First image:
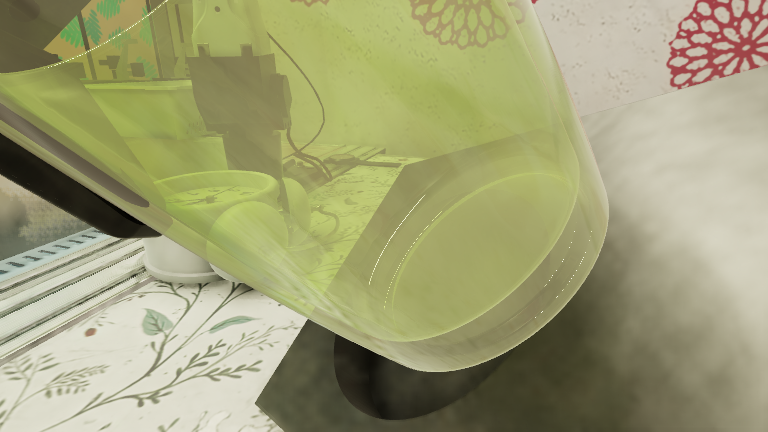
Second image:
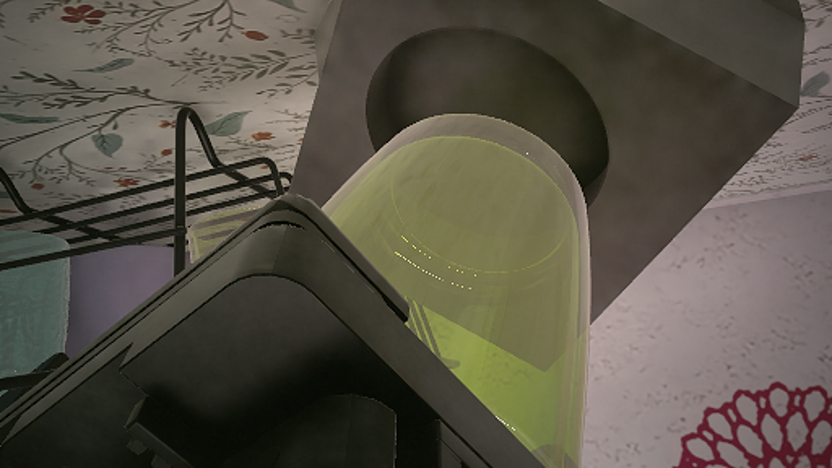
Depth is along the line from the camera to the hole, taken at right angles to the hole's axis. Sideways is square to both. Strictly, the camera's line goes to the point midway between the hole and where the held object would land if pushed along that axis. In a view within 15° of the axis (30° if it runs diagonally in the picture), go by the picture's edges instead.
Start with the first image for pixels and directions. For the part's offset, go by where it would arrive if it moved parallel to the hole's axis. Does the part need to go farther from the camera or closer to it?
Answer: Farther from the camera, by 11 mm.
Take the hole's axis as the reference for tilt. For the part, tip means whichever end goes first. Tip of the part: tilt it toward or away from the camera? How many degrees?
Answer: Away, 4.4°
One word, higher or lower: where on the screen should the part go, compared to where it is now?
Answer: lower
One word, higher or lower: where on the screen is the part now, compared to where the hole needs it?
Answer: higher
